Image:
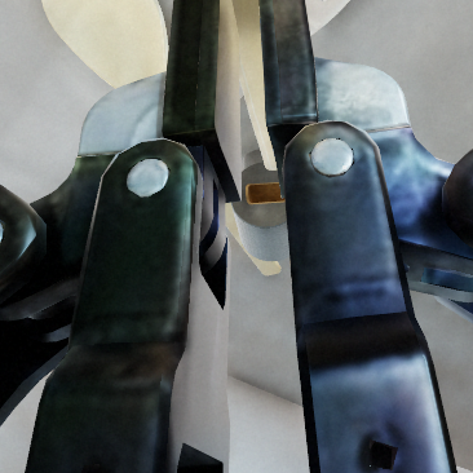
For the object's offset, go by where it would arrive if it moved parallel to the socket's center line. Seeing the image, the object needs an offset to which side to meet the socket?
The left
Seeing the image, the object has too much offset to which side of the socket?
The right
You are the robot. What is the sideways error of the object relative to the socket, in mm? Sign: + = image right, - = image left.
+4.1 mm
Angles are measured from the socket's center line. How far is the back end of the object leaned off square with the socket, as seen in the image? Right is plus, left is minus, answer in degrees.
-2°
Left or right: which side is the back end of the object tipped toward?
Left
